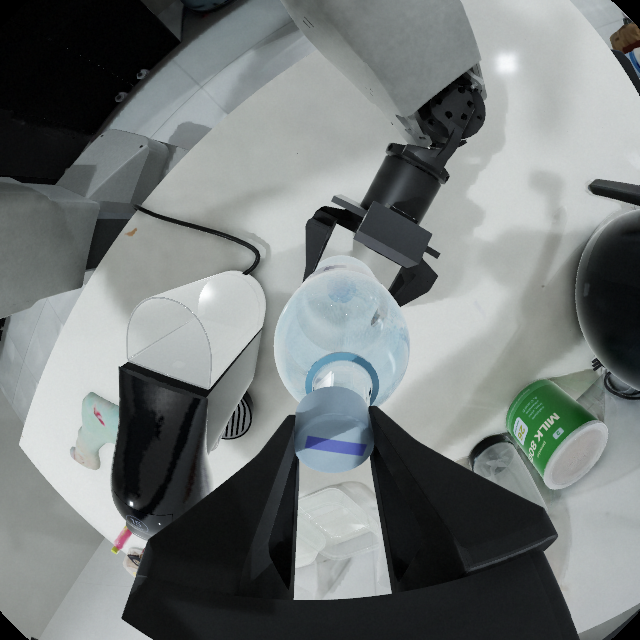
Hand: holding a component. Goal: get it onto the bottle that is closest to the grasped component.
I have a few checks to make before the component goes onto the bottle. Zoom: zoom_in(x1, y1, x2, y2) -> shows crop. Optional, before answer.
zoom_in(250, 340, 400, 490)
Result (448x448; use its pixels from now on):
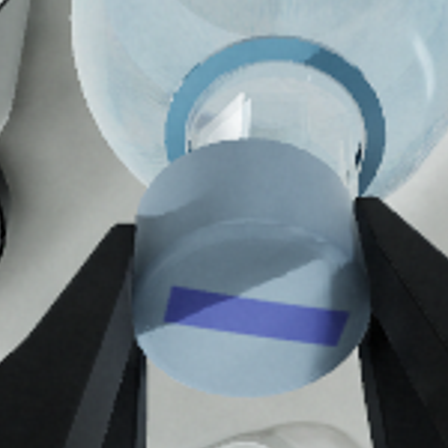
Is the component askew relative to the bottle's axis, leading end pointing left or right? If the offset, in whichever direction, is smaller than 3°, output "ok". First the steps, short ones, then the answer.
Leading end at (245, 232)
10 mm back along its center line: (249, 281)
If it were straight, that would be at (242, 278)
The difference has a component of 6.3 px right
At about 8.42 px/mm, that's 6.3 / 8.42 = 0.7 mm
Its tail end leans asin(0.7 / 10) = 4° that way, so its leading end points left
So: left
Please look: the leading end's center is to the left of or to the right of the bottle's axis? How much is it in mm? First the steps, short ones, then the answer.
Leading end at (245, 232), bottle at (275, 209)
Gap along the axis ≈ 2.1 mm
Pushed straight on, it lands at (246, 223)
Its miss has a component of 28.4 px left
Scale that way ≈ 7.7 px/mm
Offset = 28.4 / 7.7 = 3.7 mm
So: left, 3.7 mm
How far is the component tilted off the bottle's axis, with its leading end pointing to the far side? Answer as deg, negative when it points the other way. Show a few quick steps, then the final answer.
Leading end at (245, 232)
10 mm back along its center line: (249, 281)
If it were straight, that would be at (242, 278)
The difference has a component of 2.2 px to the far side
At about 6.54 px/mm, that's 2.2 / 6.54 = 0.3 mm
Its tail end leans asin(0.3 / 10) = 2° that way, so its leading end points to the near side
So: -2
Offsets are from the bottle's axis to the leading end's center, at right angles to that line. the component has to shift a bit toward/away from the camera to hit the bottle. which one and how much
toward, 2.4 mm
